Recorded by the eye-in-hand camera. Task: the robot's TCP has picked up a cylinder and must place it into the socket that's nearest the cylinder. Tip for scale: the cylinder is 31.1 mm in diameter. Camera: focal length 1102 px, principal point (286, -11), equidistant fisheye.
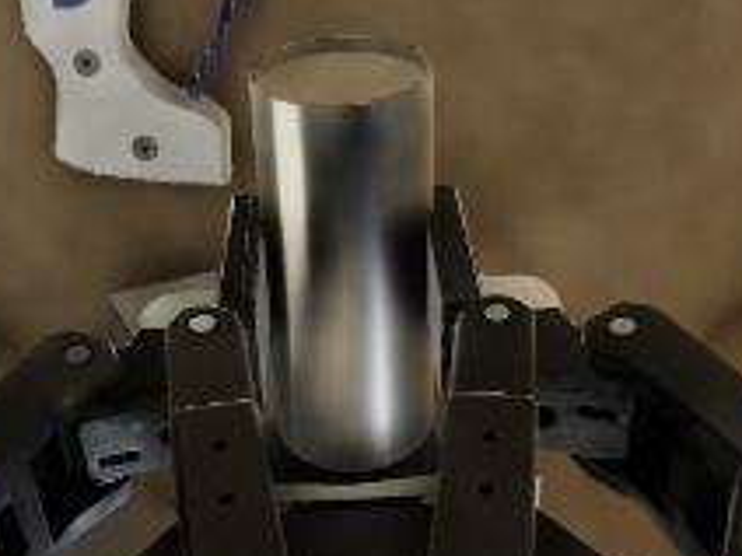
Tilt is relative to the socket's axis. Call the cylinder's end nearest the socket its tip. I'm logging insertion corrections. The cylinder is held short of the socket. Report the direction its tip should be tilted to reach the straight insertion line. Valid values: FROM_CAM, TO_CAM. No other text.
TO_CAM
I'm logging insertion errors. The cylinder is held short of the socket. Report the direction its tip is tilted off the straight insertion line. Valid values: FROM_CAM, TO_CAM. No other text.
FROM_CAM
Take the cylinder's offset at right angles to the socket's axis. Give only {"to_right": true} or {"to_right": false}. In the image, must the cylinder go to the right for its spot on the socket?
{"to_right": false}
